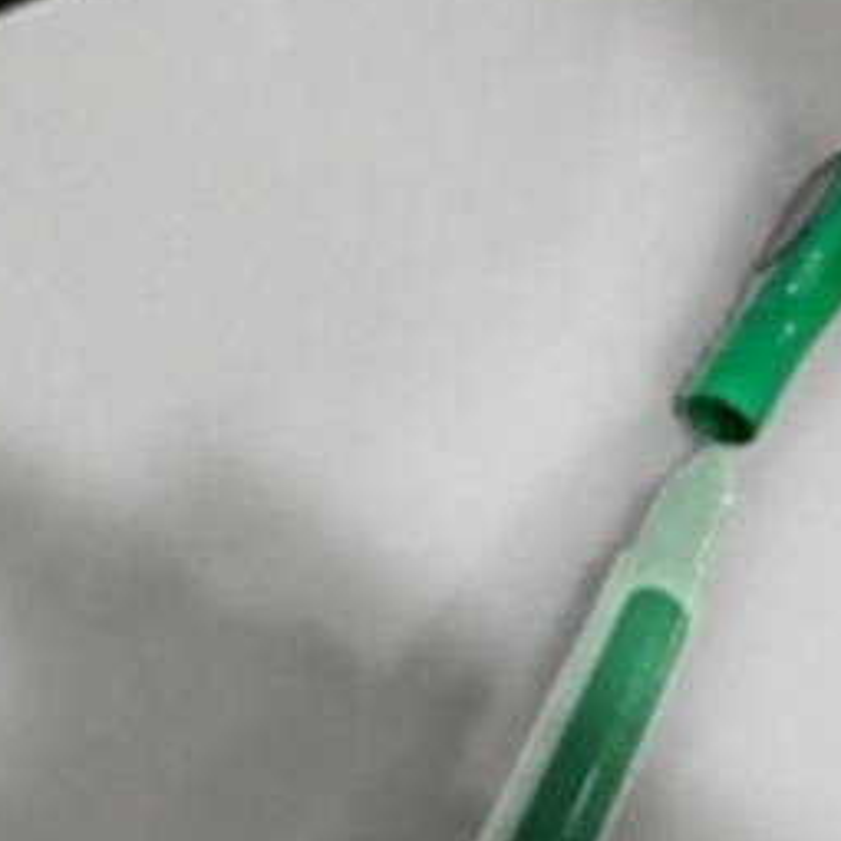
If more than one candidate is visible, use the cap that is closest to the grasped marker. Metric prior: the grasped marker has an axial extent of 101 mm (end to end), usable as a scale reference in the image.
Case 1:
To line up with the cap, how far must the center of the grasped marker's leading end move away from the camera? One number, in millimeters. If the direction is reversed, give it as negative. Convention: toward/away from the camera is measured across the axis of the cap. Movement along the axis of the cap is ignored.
+2

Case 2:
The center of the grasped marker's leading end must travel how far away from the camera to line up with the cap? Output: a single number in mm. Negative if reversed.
+2

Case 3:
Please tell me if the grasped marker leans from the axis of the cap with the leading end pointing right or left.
Left

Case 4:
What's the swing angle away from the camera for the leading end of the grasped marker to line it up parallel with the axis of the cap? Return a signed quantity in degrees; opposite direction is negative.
-14.1

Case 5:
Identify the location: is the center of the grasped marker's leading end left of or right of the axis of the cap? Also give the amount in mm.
1 mm right

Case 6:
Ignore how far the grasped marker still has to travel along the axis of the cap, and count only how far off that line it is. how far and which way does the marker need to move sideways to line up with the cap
1 mm left
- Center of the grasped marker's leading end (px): (730, 424)
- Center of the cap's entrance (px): (719, 420)
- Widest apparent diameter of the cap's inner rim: 73 px
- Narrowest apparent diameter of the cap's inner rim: 37 px
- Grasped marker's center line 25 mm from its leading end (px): (662, 578)
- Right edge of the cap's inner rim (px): (751, 439)
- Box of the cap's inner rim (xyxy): [686, 395, 752, 444]
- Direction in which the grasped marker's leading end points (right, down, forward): [0.37, -0.70, 0.61]
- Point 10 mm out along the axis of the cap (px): (682, 483)
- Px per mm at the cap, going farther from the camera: 4.1
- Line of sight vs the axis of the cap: 59.7°
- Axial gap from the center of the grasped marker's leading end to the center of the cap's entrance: 1 mm
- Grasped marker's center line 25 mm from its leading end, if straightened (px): (632, 592)
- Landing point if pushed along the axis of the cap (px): (733, 418)
